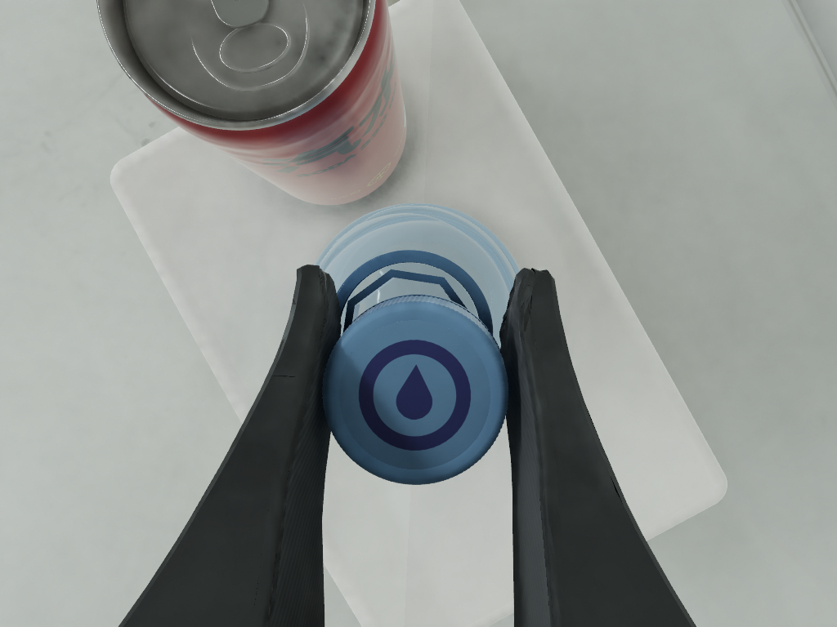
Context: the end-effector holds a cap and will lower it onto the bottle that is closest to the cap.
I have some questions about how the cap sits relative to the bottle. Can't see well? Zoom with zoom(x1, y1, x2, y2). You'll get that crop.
zoom(250, 220, 600, 570)
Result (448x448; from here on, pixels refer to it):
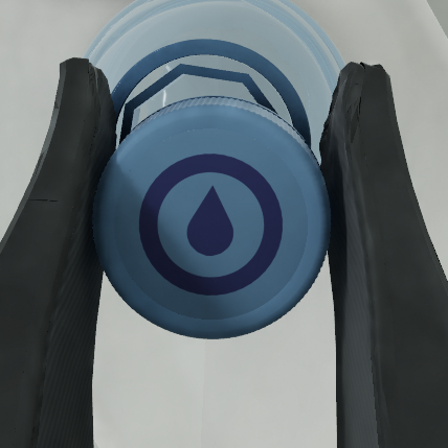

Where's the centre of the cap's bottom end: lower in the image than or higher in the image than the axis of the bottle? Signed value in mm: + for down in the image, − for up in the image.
7.6

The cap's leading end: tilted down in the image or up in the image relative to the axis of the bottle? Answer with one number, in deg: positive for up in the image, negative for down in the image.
3

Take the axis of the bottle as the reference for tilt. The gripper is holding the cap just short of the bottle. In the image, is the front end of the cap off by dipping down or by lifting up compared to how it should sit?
up
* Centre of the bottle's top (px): [201, 150]
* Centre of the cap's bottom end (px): [214, 206]
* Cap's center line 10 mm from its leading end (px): [211, 220]
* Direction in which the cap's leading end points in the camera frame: [0.04, -0.09, 1.00]
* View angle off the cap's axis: 10°
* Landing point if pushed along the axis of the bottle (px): [215, 203]
